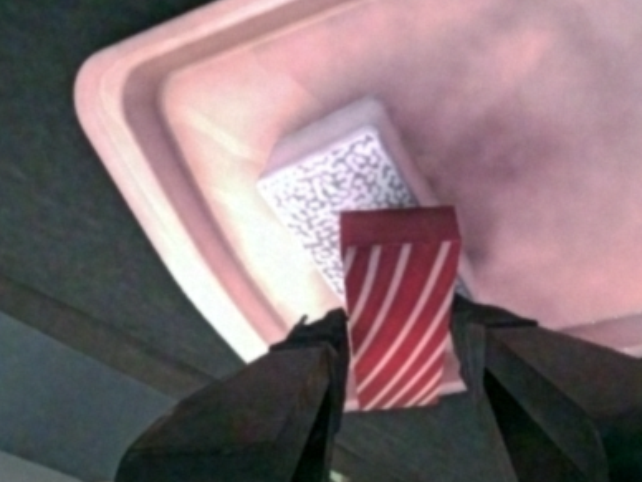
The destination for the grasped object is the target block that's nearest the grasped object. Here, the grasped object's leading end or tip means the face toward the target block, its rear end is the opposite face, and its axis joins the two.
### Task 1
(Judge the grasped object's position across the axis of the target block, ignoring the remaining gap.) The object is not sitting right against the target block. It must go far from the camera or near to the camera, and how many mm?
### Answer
Near to the camera, by 4.2 mm.

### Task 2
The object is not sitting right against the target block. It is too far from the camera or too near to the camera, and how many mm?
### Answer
Too far from the camera, by 4.2 mm.

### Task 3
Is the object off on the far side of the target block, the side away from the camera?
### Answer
Yes

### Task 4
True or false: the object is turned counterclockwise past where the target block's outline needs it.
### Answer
False

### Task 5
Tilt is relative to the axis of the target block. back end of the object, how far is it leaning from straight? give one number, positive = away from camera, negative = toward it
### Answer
+12°

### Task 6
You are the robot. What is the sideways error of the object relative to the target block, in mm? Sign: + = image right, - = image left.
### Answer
+6.0 mm

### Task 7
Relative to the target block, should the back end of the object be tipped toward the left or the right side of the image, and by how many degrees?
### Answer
Toward the left side, 6 degrees

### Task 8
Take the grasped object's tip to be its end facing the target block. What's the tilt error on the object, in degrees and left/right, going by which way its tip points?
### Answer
6° left

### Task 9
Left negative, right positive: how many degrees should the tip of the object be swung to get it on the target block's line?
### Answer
6°
